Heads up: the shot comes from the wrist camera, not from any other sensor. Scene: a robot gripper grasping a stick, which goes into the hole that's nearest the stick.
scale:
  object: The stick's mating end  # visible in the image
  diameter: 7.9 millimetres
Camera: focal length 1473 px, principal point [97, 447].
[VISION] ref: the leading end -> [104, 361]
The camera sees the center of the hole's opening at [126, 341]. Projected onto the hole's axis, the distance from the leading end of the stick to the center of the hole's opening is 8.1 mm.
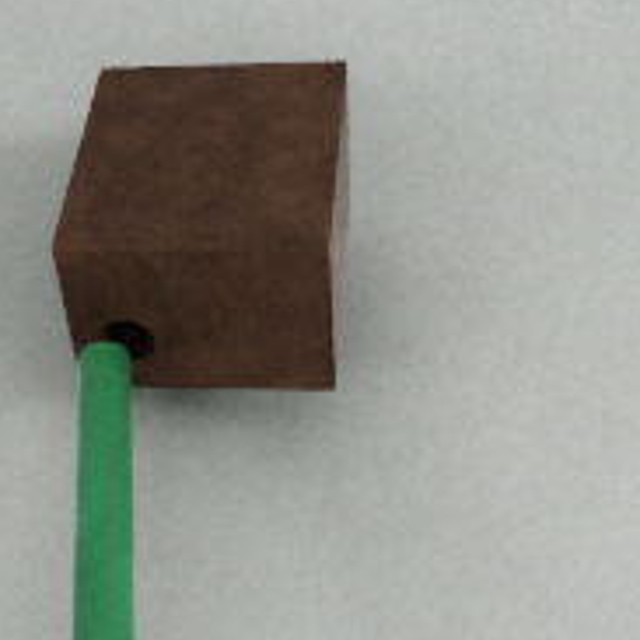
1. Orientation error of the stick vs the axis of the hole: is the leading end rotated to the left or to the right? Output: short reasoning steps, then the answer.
Leading end at [104, 361]
50 mm back along its center line: [105, 612]
If it were straight, that would be at [42, 638]
The difference has a component of 55.6 px to the right
At about 7.95 px/mm, that's 55.6 / 7.95 = 7.0 mm
Its rear end leans asin(7.0 / 50) = 8° that way, so its leading end points to the left
Final answer: left
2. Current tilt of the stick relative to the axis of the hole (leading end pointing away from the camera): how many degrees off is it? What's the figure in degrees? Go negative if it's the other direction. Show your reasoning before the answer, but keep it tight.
If it were straight, the stick would be seen about 46° from end-on
It's seen about 38° from end-on
Its rear end leans 46 - 38 = 8° nearer to the camera, so its leading end points further from the camera
Final answer: 8
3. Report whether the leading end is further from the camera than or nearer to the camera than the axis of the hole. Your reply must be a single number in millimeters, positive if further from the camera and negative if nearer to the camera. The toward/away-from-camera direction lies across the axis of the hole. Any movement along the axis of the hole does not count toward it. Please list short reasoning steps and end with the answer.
Leading end at [104, 361], hole at [126, 341]
Gap along the axis ≈ 8.1 mm
Pushed straight in, it lands at [112, 324]
Its miss has a component of 12.8 px nearer to the camera
Scale that way ≈ 4.62 px/mm
Offset = 12.8 / 4.62 = 2.8 mm
Final answer: -2.8
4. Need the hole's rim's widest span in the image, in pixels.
56
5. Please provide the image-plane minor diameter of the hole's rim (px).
39
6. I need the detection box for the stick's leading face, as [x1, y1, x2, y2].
[78, 341, 130, 381]
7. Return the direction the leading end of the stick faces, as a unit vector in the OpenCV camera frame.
[0.00, -0.67, 0.75]
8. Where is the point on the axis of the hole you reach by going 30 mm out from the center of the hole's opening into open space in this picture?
[95, 488]
